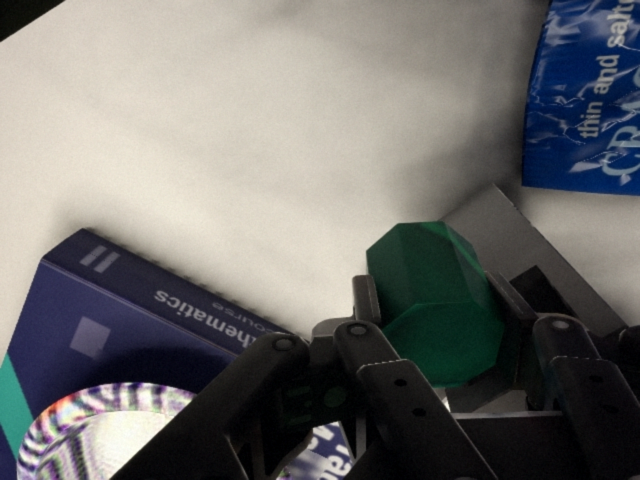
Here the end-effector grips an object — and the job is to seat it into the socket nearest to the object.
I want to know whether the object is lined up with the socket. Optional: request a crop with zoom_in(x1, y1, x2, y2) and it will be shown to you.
zoom_in(280, 120, 640, 480)
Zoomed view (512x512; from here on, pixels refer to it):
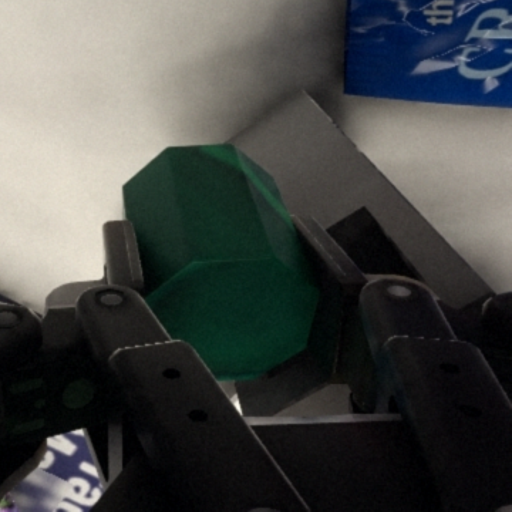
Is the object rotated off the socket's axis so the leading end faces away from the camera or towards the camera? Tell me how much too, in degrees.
11° away
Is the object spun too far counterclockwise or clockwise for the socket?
Clockwise
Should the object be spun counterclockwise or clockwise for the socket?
Counterclockwise
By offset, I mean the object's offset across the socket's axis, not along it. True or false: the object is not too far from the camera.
True
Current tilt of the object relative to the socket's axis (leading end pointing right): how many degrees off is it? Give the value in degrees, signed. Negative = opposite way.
12
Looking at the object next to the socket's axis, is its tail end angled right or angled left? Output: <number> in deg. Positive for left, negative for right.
12
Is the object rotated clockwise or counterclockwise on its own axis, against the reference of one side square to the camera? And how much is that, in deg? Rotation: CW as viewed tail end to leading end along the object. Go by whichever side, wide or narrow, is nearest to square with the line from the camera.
27° clockwise
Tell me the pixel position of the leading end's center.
(262, 296)
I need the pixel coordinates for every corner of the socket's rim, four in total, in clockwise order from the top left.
(237, 283), (364, 204), (431, 288), (268, 380)
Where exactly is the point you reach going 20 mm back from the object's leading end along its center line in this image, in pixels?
(205, 256)
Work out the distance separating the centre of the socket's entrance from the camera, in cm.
18.8 cm
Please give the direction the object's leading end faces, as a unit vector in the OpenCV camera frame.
[0.76, 0.53, 0.38]
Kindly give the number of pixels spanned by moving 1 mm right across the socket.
4.2
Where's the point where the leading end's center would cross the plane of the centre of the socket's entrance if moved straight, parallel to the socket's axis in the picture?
(283, 323)
